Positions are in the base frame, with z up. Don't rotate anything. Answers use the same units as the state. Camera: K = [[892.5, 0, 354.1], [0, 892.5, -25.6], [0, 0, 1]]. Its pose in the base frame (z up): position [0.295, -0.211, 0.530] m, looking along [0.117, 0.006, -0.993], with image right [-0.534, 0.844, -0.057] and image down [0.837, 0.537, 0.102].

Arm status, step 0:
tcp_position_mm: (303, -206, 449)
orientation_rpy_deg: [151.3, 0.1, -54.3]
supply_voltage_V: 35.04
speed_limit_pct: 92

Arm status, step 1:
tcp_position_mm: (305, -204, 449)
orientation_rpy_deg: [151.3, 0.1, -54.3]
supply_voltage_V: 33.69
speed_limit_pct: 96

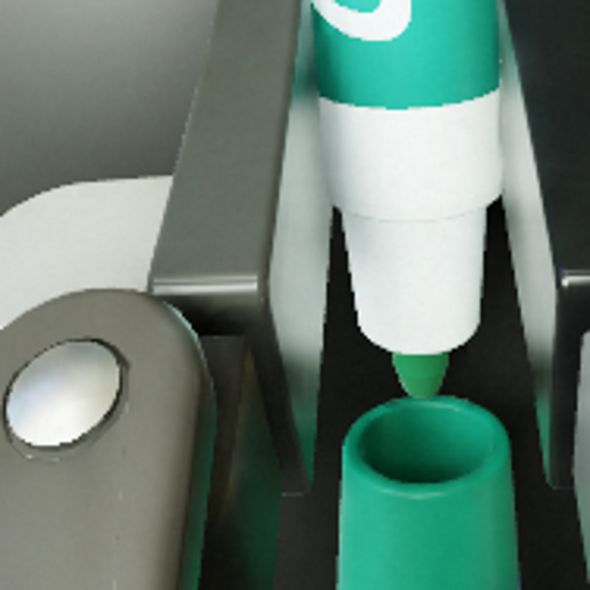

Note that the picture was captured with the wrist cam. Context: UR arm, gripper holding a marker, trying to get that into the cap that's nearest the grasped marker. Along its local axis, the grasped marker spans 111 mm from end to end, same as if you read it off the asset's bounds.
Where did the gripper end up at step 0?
(303, -206, 449)
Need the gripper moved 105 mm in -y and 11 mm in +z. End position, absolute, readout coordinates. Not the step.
(305, -309, 460)
